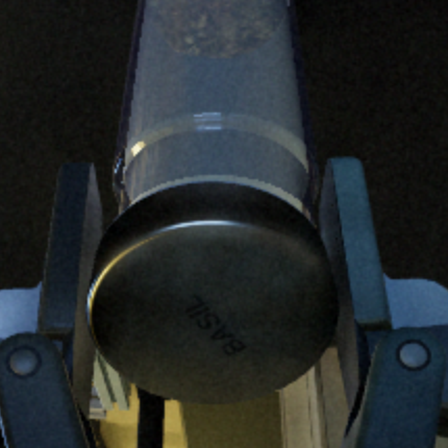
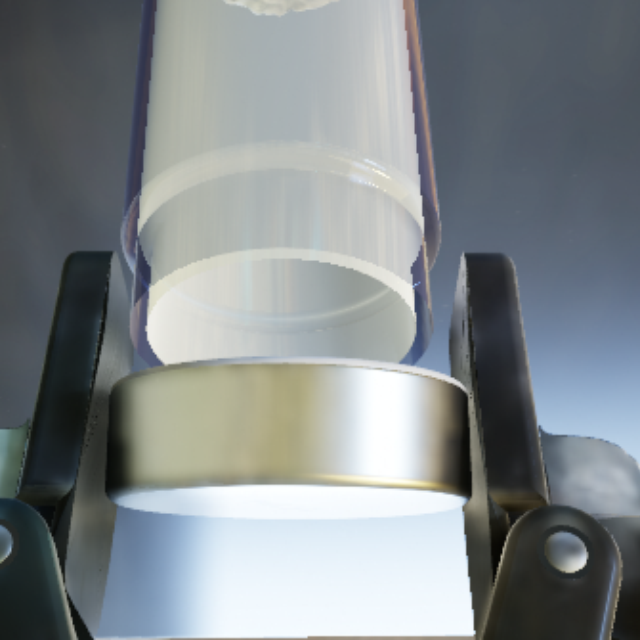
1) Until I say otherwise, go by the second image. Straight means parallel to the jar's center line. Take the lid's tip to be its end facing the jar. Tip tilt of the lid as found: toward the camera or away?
As found, the tip is tilted 17° toward the camera.
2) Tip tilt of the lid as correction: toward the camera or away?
As correction, the tip should be tilted 17° away from the camera.
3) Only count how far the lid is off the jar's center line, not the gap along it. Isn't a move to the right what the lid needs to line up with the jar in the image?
No
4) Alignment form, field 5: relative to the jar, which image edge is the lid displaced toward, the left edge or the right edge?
Right edge
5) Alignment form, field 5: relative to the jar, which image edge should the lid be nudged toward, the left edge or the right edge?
Left edge
